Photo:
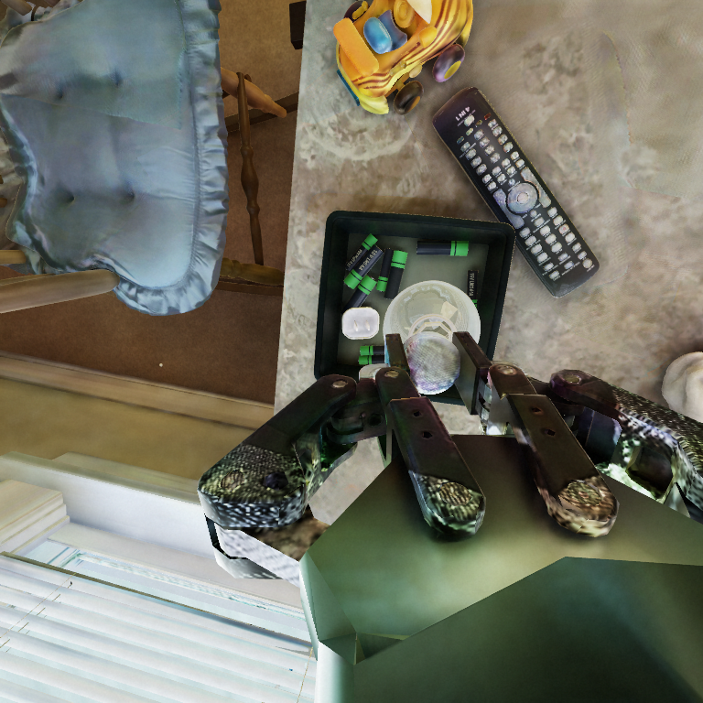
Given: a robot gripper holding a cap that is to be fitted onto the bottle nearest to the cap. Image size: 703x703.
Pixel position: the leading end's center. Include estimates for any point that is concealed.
(426, 360)
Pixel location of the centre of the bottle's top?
(433, 341)
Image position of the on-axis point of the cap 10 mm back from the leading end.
(431, 366)
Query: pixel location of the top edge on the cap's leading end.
(428, 331)
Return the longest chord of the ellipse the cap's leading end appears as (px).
60 px
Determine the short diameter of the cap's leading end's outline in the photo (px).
56 px
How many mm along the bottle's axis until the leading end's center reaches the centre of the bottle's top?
Can't tell exactly from nearly end-on: about 28 to 49 mm. A side view would help.
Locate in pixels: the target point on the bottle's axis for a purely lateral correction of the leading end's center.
(436, 354)
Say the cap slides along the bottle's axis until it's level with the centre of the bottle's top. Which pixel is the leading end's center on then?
(425, 347)
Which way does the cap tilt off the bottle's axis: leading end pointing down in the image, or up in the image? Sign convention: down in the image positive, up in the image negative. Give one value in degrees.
-2
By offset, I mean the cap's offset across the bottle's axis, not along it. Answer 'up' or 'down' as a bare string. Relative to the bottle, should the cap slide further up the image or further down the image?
up
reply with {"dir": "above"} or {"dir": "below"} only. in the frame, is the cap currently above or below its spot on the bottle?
{"dir": "below"}
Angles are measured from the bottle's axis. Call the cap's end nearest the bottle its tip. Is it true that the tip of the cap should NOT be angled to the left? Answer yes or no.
yes
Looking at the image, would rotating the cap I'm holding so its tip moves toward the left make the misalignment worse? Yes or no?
Yes
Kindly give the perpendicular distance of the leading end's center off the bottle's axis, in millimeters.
5.2 mm
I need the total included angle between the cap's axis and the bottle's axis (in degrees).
10 degrees
